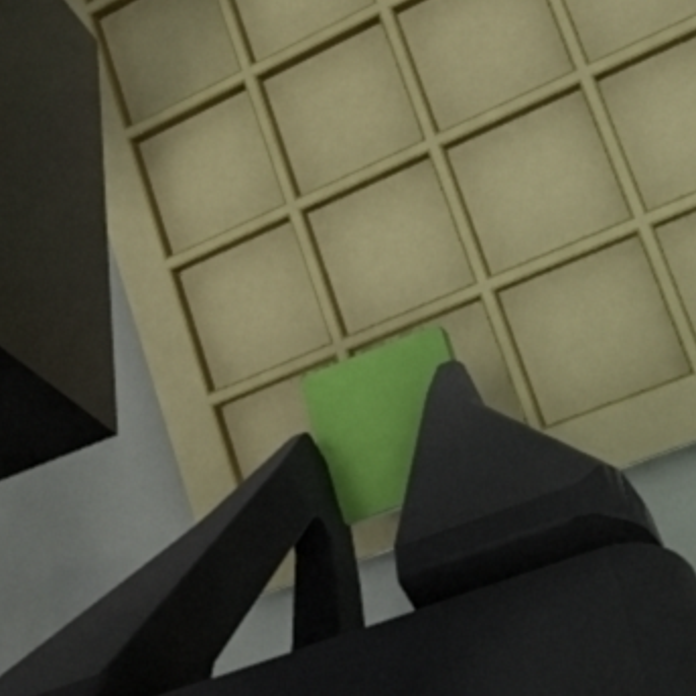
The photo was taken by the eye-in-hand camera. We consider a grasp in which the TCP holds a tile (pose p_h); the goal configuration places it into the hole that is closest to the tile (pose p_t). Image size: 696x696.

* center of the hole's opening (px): [435, 390]
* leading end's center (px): [397, 427]
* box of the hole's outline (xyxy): [347, 295, 528, 483]
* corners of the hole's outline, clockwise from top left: [347, 350], [479, 295], [528, 432], [392, 483]
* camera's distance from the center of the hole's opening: 19.5 cm
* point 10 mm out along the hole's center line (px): [419, 386]
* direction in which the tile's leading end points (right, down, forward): [0.33, 0.15, 0.93]
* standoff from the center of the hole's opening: 23.5 mm
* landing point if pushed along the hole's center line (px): [438, 431]
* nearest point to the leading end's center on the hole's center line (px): [393, 381]
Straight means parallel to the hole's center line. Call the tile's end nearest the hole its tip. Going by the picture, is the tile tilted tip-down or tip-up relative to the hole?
tip-down
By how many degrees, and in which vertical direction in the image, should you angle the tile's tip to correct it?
5° up
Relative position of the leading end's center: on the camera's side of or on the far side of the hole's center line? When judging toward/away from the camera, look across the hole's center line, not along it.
camera's side
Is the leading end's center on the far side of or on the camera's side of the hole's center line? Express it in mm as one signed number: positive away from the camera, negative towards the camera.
-1.7
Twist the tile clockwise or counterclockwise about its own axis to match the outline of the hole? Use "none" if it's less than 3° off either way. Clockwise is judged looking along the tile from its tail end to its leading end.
none
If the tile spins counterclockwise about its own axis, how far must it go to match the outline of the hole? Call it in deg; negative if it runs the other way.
1
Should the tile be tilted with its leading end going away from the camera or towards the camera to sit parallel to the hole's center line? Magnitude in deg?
away, 3°
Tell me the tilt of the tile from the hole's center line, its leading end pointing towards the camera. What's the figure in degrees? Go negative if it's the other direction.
3
